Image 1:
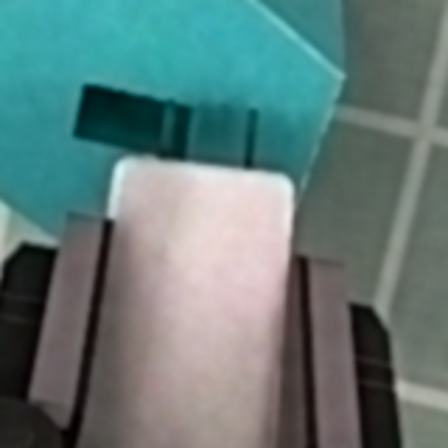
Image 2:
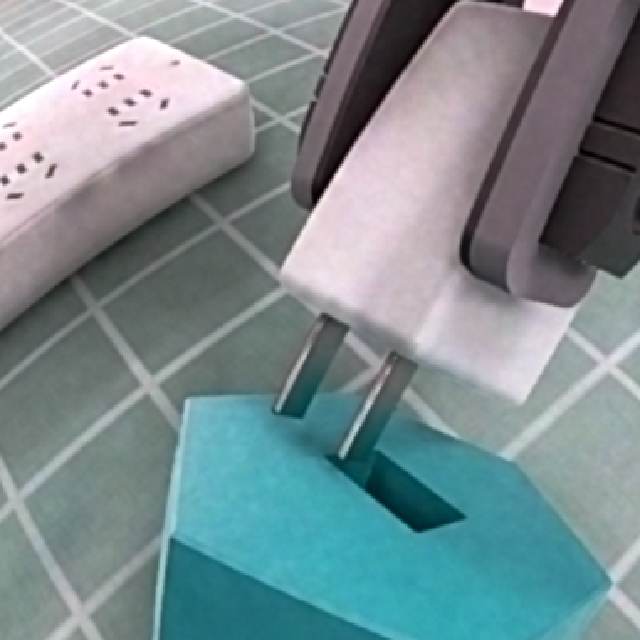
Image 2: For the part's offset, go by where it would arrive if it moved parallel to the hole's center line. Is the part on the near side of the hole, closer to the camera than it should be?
No
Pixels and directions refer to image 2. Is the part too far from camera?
Yes
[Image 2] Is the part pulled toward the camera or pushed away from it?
pushed
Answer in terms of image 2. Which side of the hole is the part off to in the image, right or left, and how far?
Left, 12 mm
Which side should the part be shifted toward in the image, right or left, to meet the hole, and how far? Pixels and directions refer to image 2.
Right, 12 mm
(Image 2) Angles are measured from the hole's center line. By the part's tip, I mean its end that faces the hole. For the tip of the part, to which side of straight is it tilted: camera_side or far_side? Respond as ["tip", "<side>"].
["tip", "camera_side"]
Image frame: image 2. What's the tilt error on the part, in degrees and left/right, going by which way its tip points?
8° left
